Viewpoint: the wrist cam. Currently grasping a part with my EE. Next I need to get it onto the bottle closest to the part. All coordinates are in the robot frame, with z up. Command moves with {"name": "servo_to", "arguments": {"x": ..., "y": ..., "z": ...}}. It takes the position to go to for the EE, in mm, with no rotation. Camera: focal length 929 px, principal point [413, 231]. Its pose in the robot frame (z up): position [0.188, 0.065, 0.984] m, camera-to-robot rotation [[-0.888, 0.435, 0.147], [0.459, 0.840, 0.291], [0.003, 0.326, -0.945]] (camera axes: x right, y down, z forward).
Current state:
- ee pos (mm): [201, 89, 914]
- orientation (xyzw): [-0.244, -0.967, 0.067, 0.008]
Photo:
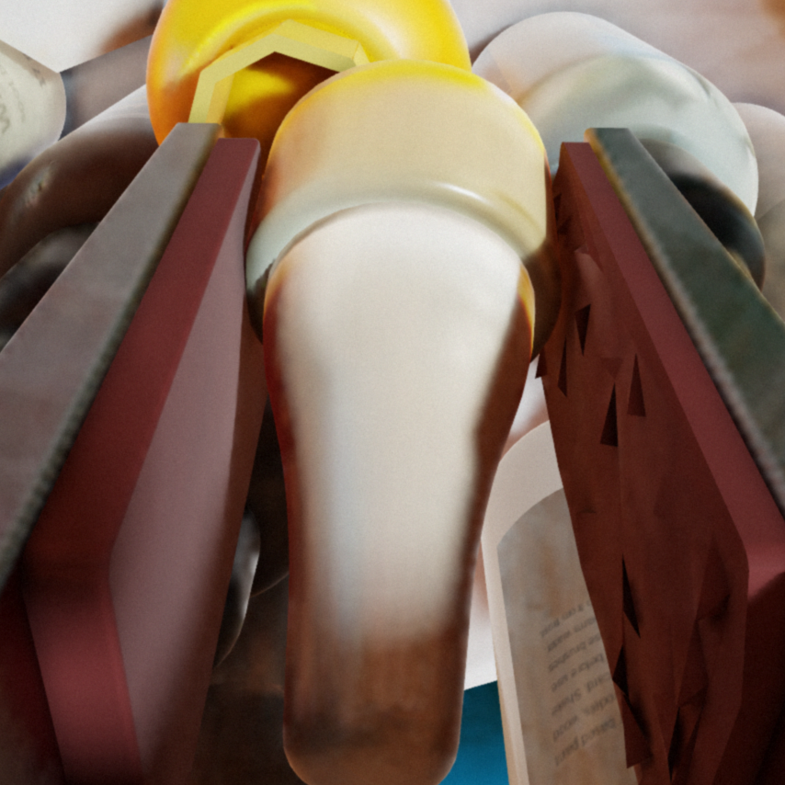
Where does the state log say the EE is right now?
[201, 89, 914]
